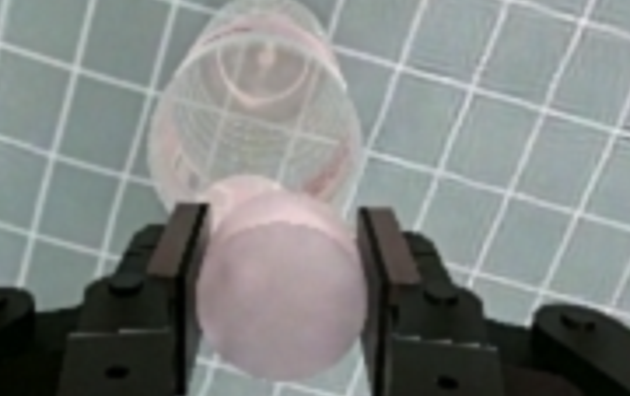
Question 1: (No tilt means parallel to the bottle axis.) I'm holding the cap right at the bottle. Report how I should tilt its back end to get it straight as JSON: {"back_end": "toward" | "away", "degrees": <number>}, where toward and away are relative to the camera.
{"back_end": "away", "degrees": 6}
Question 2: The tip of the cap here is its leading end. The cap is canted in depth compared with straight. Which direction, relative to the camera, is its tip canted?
Away from the camera
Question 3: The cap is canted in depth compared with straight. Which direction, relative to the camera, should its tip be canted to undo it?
Toward the camera
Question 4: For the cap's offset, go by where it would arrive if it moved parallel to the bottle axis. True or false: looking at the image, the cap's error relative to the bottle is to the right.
True
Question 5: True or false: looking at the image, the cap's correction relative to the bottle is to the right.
False
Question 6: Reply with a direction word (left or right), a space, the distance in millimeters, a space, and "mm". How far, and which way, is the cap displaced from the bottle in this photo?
right 8.0 mm
